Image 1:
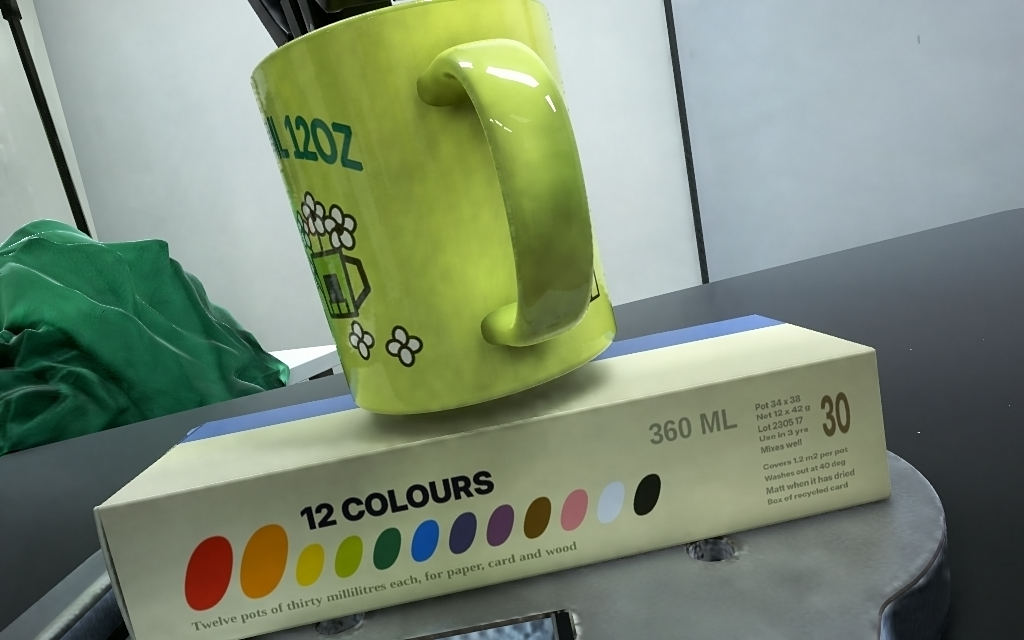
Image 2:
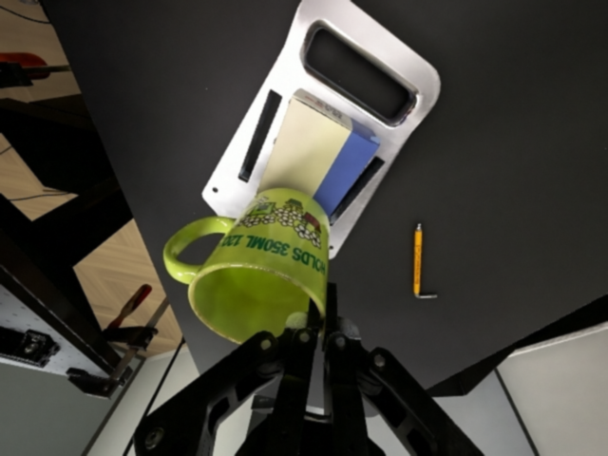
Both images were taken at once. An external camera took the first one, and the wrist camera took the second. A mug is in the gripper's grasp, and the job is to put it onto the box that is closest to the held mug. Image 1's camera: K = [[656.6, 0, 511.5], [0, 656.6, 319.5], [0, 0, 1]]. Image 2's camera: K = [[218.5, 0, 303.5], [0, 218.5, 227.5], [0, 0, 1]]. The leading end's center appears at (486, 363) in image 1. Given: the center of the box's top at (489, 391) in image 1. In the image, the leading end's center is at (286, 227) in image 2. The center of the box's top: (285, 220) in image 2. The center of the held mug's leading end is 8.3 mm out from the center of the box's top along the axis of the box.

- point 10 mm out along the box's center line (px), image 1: (483, 360)
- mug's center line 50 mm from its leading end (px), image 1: (444, 206)
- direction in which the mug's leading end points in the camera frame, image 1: [0.24, 0.95, 0.19]
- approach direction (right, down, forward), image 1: [0.18, 0.97, 0.15]
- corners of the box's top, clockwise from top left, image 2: (292, 92), (382, 143), (281, 286), (228, 265)
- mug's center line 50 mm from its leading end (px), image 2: (273, 263)
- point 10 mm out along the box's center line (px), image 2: (283, 226)
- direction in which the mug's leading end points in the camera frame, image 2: [0.13, -0.56, 0.82]
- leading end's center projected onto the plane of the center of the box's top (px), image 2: (288, 222)
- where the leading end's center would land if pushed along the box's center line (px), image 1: (490, 388)
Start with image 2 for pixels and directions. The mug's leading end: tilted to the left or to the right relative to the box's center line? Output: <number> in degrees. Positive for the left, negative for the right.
-1
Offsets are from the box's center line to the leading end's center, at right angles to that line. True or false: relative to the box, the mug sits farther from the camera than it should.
True
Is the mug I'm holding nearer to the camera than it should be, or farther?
It's farther than it should be.
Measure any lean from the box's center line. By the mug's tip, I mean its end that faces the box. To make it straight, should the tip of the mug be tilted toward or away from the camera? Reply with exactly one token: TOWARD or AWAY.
TOWARD
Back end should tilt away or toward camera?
away
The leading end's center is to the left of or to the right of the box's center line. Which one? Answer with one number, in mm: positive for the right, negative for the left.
+3.2
